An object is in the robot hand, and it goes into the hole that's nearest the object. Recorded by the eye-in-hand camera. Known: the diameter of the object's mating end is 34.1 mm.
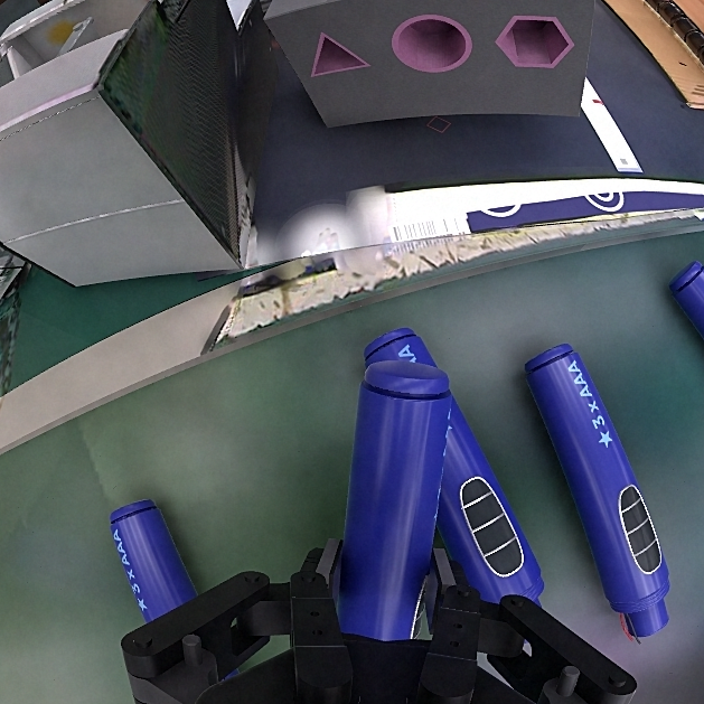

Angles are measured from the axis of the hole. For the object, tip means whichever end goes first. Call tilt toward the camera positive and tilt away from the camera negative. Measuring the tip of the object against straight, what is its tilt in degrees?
+23°
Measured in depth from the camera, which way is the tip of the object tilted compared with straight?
Toward the camera
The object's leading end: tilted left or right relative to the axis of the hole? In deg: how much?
Right, 3°
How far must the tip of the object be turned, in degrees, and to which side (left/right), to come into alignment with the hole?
3 degrees, left
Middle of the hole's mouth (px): [431, 44]
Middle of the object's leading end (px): [408, 367]
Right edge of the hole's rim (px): [465, 47]
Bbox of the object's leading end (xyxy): [368, 359, 448, 377]
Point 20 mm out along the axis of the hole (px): [431, 65]
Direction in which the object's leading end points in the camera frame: [0.09, -0.94, -0.34]
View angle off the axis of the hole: 35°
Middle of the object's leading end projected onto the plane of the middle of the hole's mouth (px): [425, 44]
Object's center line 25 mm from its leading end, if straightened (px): [403, 440]
